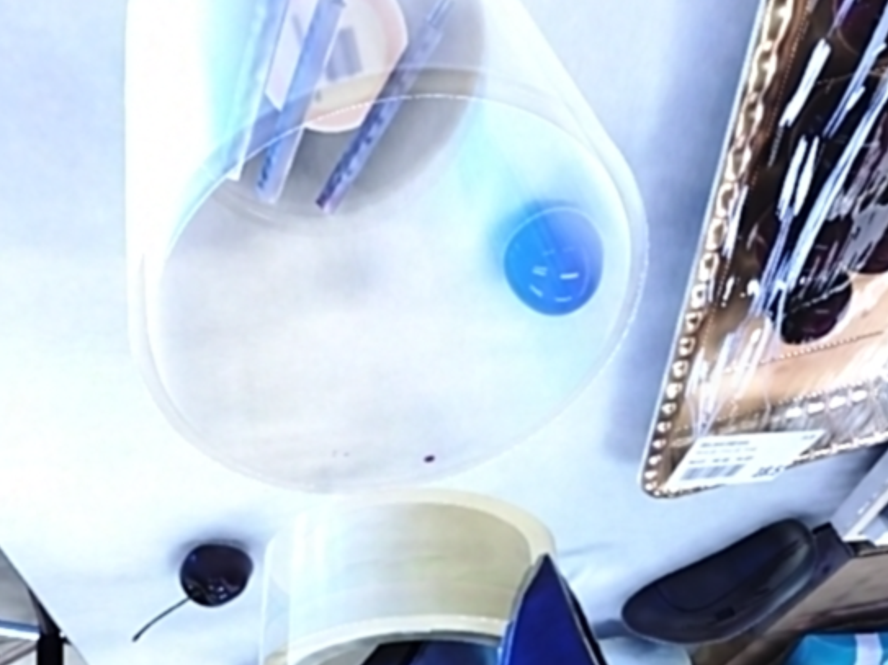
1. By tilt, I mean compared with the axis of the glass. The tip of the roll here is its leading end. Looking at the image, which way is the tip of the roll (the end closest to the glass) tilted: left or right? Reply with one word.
right

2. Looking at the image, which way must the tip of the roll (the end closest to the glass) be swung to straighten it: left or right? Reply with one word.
left

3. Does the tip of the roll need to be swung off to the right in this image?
No.

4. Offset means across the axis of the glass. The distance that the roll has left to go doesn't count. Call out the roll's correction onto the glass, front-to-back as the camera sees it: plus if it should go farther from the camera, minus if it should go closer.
-6.9 mm

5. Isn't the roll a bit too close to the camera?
No

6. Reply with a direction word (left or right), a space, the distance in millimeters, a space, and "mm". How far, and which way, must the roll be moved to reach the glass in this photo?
right 7.8 mm

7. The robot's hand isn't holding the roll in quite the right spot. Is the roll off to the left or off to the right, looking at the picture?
It's off to the left.
